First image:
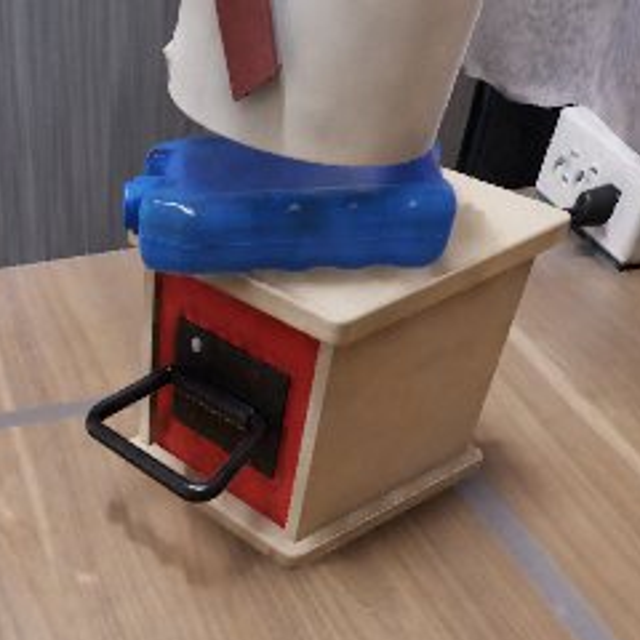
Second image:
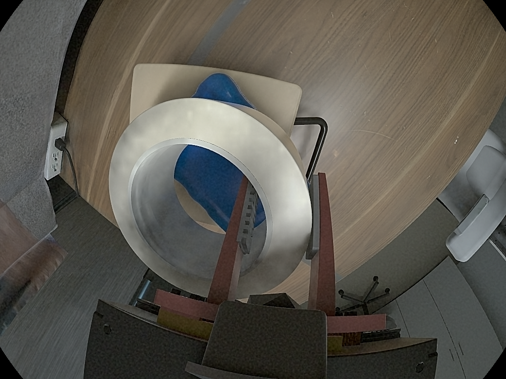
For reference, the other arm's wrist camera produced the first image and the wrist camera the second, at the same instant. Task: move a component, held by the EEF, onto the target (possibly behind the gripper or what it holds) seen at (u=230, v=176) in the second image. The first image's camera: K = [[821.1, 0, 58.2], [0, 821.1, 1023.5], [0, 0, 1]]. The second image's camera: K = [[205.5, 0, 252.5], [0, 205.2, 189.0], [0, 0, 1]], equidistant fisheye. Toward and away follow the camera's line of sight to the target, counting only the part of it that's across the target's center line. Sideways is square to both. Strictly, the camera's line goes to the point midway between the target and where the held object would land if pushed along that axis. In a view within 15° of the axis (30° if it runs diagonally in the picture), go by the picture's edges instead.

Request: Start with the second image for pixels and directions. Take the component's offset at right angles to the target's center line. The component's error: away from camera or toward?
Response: Away from the camera.
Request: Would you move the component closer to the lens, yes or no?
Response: Yes
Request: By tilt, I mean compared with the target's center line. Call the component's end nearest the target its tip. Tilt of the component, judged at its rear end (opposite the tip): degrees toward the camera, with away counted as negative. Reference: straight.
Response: 3°
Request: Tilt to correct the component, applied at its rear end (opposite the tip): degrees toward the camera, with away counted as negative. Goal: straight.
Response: -3°
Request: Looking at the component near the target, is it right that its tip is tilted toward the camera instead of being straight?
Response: No
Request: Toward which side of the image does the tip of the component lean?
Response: Right
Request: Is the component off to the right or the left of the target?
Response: It's off to the left.
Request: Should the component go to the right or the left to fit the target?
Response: It should go to the right.
